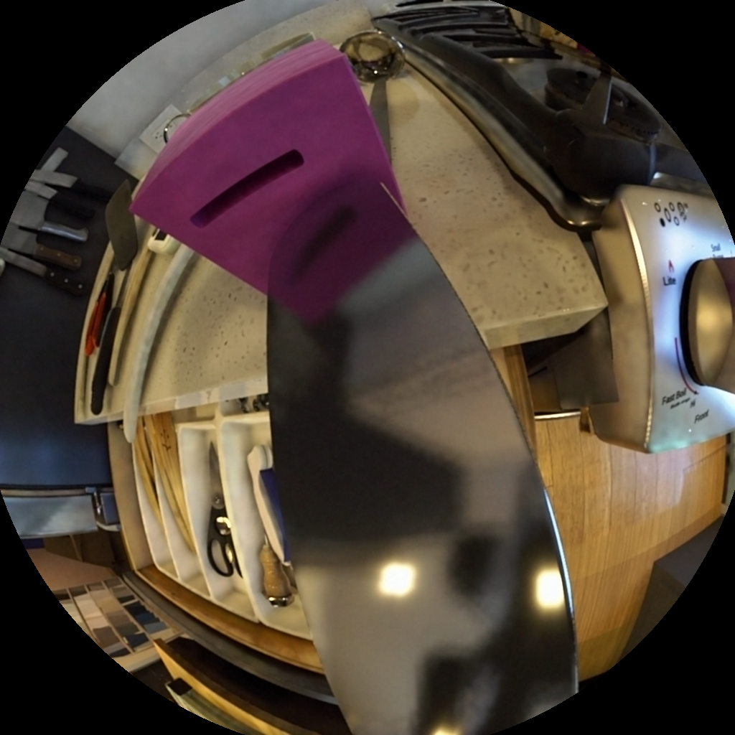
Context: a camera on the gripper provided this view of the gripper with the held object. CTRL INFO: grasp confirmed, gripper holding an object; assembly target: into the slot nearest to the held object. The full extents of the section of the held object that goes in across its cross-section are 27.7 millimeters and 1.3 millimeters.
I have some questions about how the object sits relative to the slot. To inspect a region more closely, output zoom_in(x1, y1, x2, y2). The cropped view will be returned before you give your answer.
zoom_in(150, 60, 590, 500)
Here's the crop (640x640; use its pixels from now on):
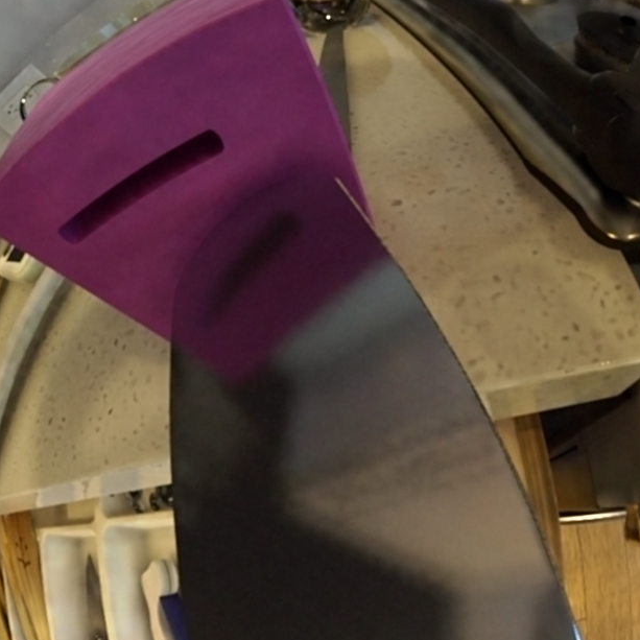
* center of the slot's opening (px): (132, 189)
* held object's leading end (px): (242, 206)
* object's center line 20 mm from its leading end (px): (255, 278)
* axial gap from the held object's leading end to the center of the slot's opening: 6.5 mm
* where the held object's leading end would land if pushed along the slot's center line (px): (238, 183)
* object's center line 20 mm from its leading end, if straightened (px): (259, 309)
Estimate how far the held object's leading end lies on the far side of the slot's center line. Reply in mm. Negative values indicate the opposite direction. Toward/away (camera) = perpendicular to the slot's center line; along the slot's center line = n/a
+0.3
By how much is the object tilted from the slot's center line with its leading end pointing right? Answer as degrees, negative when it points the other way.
+3
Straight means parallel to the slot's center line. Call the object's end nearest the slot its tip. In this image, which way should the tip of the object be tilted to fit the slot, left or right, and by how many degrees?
Left, 3 degrees
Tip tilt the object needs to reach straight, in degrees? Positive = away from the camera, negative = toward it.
-14°
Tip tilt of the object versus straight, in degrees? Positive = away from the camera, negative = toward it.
+14°
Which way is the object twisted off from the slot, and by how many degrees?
Counterclockwise, 11°
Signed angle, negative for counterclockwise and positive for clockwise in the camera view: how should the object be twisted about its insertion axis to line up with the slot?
11°
